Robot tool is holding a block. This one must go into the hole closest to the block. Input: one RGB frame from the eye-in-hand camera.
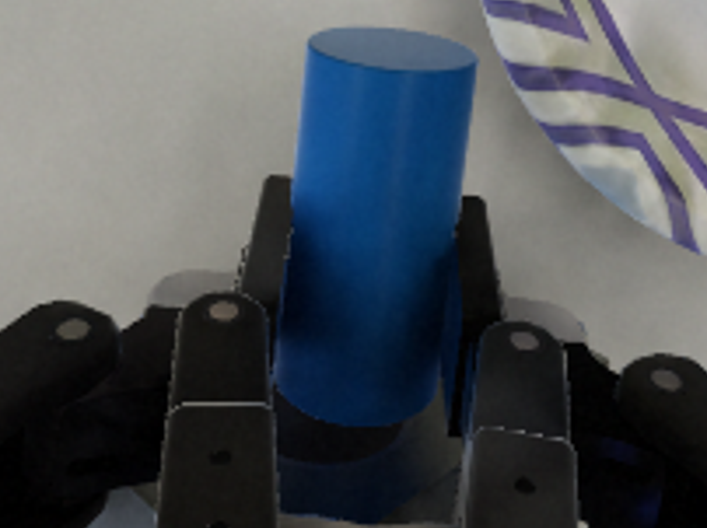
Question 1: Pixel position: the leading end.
x=356, y=375

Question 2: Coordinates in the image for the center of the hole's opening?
x=320, y=406

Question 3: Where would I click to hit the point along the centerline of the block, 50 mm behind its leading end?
x=386, y=103

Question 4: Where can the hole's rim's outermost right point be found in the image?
x=404, y=415

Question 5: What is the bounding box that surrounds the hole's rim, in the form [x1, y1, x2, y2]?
[235, 358, 404, 463]

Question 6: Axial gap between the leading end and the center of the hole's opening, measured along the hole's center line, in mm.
6.9 mm

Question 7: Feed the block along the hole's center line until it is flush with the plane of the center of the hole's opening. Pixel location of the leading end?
x=351, y=411

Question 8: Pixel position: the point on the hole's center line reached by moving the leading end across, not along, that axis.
x=325, y=370

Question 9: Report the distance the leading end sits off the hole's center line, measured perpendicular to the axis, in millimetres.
5.6 mm
